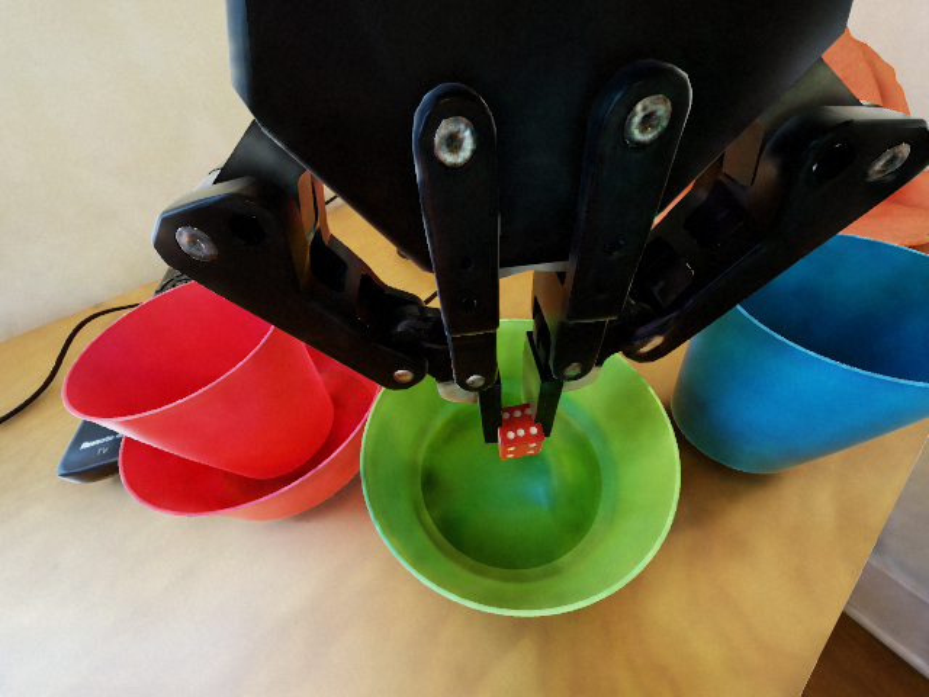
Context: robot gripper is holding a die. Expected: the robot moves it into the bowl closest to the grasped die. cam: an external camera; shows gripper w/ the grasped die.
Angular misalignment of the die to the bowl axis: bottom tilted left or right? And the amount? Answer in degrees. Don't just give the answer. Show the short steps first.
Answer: Bottom at [516, 438]
10 mm back along its center line: [517, 428]
If it were straight, that would be at [516, 425]
The difference has a component of 0.9 px right
At about 2.86 px/mm, that's 0.9 / 2.86 = 0.3 mm
Its top leans asin(0.3 / 10) = 2° that way, so its bottom points left
Answer: 2° left
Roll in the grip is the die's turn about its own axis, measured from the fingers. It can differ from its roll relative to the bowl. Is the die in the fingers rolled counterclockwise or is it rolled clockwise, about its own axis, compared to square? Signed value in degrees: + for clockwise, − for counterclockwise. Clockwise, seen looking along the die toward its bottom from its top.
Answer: -4
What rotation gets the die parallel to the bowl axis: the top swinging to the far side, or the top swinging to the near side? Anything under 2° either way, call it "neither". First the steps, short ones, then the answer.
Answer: If it were straight, the die would be seen about 27° from end-on
It's seen about 20° from end-on
Its top leans 27 - 20 = 7° to the near side, so its bottom points to the far side
Answer: far side
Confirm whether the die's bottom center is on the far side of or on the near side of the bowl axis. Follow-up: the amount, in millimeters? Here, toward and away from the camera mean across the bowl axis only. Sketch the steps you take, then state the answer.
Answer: Bottom at [516, 438], bowl at [509, 423]
Gap along the axis ≈ 1.0 mm
Pushed straight in, it lands at [516, 439]
Its miss has a component of 15.7 px to the near side
Scale that way ≈ 2.35 px/mm
Offset = 15.7 / 2.35 = 6.7 mm
Answer: 6.7 mm to the near side
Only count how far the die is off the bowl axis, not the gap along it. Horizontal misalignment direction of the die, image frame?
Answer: right
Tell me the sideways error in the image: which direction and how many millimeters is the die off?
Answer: Right, 2.6 mm
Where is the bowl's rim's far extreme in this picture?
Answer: [510, 320]
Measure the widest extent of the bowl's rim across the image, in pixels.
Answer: 314
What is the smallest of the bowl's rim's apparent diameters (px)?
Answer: 286
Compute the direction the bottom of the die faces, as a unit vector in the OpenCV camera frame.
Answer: [0.09, 0.57, 0.82]
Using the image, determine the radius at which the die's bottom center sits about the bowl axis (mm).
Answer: 7.2
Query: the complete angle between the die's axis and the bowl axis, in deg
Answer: 8
